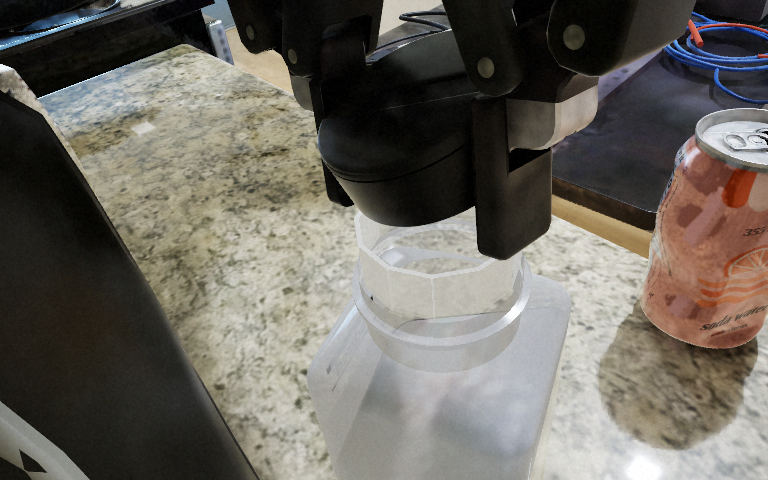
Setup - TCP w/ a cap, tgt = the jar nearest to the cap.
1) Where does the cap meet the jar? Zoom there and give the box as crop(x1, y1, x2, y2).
crop(260, 50, 610, 400)
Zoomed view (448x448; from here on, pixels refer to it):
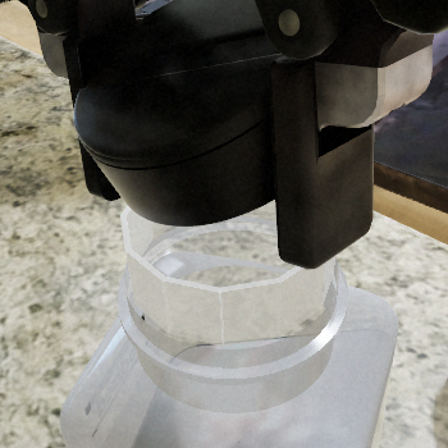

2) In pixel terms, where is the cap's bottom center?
(230,132)

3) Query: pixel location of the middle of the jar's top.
(226,216)

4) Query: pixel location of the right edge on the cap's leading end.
(354,85)

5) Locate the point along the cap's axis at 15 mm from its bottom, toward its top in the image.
(200,77)

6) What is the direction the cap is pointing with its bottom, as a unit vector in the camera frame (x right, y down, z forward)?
[0.45, 0.63, 0.63]

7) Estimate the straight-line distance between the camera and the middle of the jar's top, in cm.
16.0 cm

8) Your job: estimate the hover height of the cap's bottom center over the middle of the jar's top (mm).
16

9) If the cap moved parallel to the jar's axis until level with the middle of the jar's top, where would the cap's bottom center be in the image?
(232,194)

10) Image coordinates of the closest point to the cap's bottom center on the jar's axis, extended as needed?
(223,153)

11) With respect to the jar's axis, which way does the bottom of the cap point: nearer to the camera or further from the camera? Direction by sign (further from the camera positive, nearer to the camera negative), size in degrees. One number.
5

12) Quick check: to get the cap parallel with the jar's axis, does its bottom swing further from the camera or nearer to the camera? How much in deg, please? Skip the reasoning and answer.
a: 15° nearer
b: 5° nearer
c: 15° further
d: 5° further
b

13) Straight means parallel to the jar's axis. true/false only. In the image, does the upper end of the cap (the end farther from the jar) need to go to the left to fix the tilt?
false

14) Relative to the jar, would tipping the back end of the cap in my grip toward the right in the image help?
Yes

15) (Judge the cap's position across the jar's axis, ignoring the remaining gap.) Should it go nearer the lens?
Yes

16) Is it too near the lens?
No
